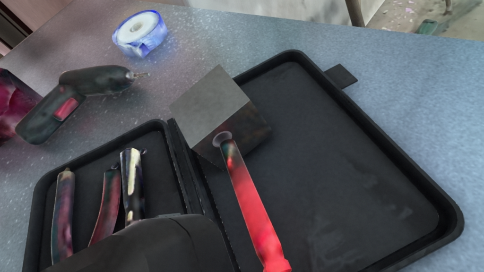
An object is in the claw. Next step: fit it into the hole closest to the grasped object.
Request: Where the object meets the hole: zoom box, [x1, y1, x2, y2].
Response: [190, 120, 290, 220]
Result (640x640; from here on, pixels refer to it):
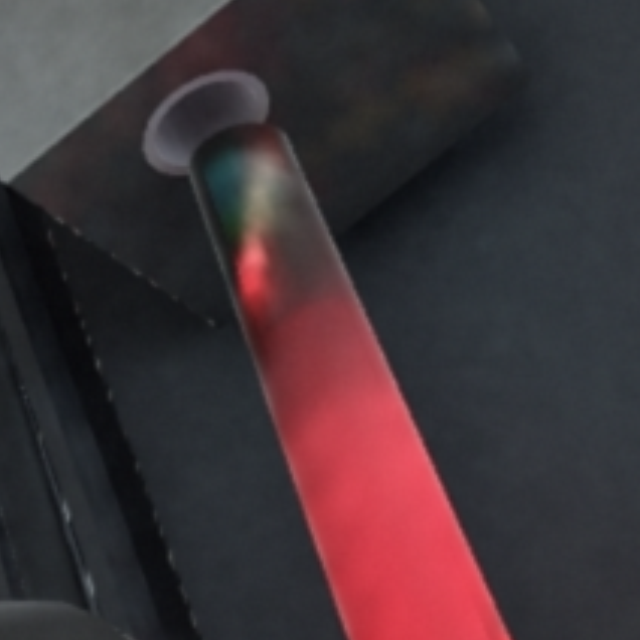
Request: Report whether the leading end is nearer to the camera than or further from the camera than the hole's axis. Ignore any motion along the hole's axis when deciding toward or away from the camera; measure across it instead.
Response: nearer
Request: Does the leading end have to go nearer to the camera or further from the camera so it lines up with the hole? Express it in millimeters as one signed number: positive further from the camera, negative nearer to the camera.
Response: 8.0
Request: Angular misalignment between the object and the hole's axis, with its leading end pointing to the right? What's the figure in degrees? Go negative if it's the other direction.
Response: 9
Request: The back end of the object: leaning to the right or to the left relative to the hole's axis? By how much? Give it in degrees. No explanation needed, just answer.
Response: left, 9°
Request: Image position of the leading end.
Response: [238, 157]
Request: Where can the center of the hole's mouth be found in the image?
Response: [206, 124]
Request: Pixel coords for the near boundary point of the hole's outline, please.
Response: [186, 93]
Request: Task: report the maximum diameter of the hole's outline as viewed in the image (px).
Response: 115 px
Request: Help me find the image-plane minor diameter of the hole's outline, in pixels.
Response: 72 px
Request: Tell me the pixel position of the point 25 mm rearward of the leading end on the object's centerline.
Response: [302, 318]
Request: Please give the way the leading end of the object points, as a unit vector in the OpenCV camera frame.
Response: [-0.33, -0.73, 0.60]
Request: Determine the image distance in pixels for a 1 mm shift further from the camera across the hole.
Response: 4.6
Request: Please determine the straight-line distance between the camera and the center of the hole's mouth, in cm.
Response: 22.6 cm
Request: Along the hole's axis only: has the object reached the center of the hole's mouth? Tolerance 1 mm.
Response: no
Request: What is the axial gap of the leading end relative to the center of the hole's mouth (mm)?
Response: 13.5 mm
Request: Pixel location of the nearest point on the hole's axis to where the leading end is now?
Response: [251, 193]
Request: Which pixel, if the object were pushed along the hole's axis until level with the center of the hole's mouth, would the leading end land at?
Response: [192, 87]
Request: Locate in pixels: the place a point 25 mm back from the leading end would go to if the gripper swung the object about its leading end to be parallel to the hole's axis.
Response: [333, 302]
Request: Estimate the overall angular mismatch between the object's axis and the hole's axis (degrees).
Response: 9°
